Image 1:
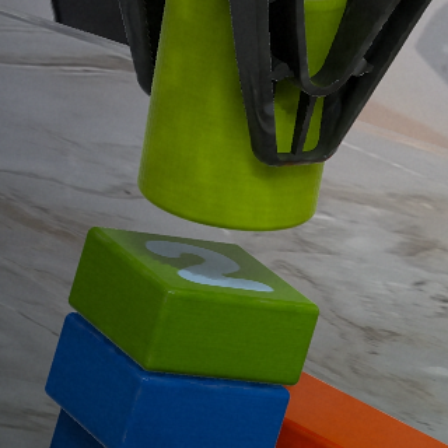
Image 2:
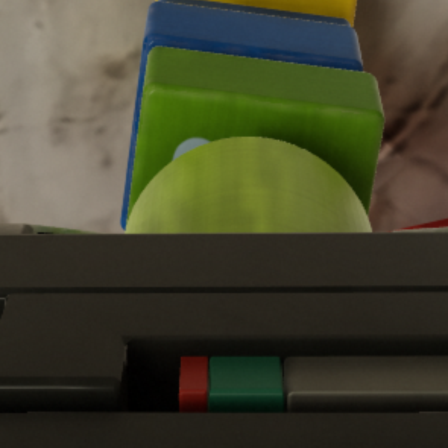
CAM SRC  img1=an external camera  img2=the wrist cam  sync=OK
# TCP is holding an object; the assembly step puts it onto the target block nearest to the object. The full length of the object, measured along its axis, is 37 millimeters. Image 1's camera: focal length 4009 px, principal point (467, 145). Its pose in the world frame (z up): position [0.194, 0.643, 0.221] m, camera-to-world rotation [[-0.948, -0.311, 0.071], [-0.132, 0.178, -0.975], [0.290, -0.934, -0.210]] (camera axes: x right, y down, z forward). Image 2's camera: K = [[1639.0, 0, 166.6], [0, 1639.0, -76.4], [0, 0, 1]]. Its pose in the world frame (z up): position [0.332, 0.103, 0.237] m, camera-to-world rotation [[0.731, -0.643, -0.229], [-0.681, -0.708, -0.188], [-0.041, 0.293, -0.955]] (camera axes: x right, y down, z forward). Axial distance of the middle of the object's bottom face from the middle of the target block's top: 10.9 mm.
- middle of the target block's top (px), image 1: (205, 265)
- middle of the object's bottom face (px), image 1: (225, 201)
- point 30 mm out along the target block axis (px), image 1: (258, 86)
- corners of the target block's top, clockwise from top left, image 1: (85, 223), (238, 242), (325, 307), (169, 289)
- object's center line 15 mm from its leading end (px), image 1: (240, 111)
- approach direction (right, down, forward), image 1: [-0.29, 0.93, 0.21]
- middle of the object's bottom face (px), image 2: (248, 255)
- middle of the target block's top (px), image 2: (248, 209)
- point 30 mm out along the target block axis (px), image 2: (250, 344)
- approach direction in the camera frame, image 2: [0.04, -0.29, 0.96]
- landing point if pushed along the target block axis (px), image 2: (247, 211)
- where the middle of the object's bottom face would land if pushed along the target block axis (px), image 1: (206, 265)
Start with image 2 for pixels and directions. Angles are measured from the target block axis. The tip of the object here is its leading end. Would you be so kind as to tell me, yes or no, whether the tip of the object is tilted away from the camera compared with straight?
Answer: Yes
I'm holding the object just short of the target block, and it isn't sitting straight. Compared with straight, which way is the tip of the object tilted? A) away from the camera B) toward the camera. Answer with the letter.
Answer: A
